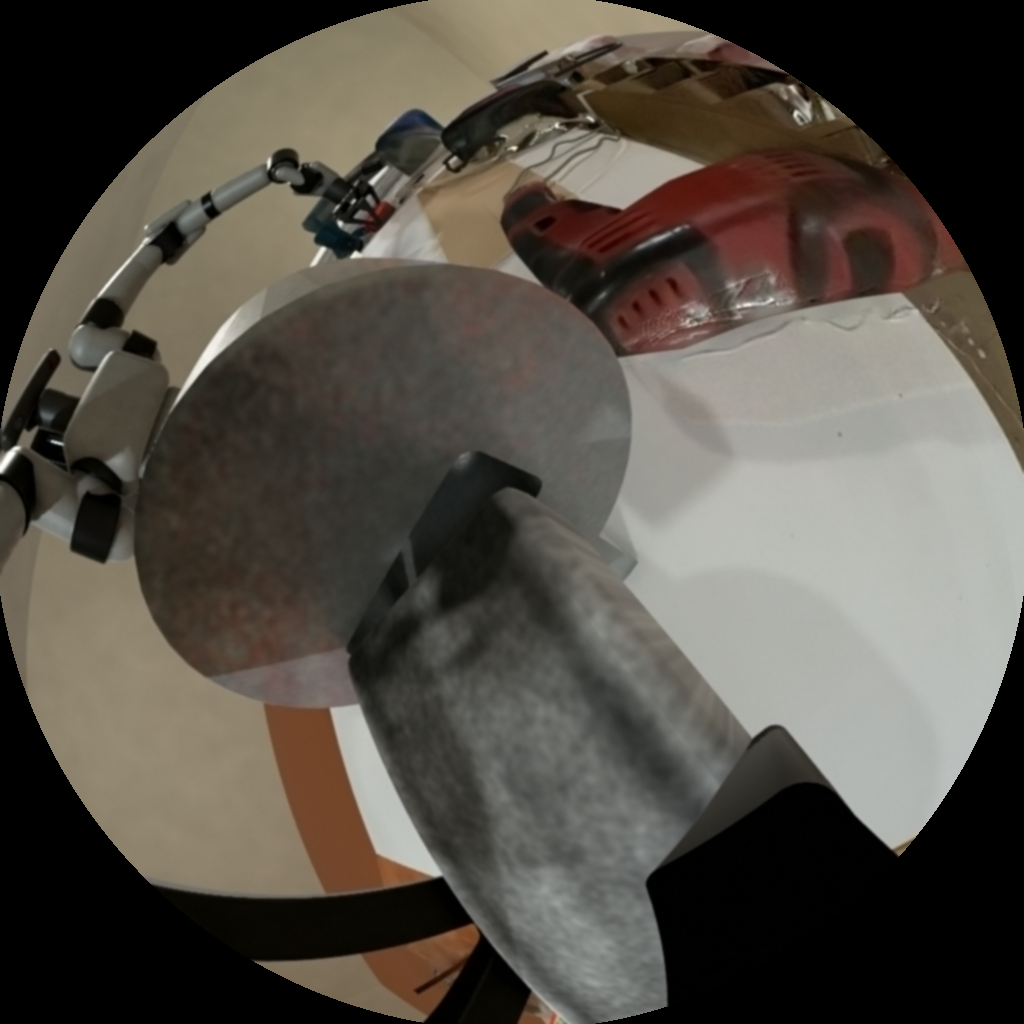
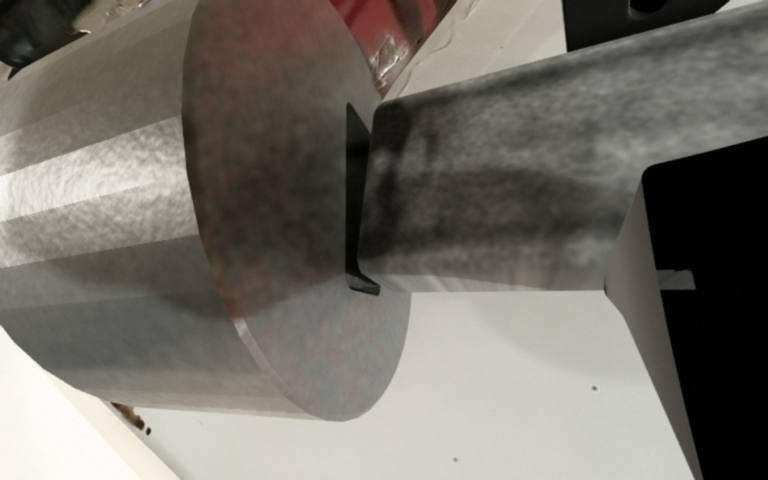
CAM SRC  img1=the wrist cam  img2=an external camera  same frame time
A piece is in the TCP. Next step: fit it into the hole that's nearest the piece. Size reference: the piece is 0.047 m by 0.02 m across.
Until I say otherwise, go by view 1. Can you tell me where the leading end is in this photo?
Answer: x=446, y=591
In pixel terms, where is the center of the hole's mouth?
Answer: x=437, y=575
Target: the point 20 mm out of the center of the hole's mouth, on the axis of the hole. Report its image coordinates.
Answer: x=496, y=662
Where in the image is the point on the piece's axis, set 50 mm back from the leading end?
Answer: x=609, y=850
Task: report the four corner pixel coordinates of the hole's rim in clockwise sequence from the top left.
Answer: x=465, y=444, x=547, y=481, x=424, y=648, x=341, y=655
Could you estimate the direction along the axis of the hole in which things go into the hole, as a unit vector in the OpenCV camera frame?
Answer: [-0.56, -0.60, 0.57]
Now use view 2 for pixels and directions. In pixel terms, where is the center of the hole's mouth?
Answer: x=364, y=200
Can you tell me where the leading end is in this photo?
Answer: x=378, y=197
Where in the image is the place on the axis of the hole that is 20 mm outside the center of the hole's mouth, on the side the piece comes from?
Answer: x=439, y=187
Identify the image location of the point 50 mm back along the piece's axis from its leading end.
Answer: x=610, y=164
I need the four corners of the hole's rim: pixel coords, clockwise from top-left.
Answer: x=346, y=96, x=376, y=143, x=380, y=297, x=345, y=288
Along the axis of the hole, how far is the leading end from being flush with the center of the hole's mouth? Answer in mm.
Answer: 4 mm
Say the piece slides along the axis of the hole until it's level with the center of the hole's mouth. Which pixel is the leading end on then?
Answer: x=363, y=199
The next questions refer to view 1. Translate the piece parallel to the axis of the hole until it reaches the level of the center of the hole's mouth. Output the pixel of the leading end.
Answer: x=435, y=574
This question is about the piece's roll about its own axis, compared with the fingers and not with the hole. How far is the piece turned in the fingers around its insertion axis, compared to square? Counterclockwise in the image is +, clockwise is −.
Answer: -7°
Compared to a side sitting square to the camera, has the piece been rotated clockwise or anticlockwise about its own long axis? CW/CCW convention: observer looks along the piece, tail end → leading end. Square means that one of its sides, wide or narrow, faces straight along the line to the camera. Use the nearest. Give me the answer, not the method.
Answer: Anticlockwise
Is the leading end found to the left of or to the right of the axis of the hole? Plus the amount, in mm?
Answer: 0 mm
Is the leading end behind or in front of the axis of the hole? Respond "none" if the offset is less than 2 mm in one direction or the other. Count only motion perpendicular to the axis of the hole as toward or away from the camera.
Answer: none
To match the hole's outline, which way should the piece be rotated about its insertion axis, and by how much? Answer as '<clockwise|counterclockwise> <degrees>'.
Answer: counterclockwise 7
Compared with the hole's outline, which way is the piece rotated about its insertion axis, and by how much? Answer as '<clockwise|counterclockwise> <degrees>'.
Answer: clockwise 7
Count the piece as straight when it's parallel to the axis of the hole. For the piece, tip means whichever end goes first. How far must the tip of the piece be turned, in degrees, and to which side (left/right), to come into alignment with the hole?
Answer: 5 degrees, left
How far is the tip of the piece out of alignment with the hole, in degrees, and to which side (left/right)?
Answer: 5 degrees, right
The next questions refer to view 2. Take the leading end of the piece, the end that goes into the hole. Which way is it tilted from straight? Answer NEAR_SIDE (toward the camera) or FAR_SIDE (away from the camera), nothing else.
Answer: FAR_SIDE
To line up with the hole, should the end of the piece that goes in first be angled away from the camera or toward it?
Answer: toward
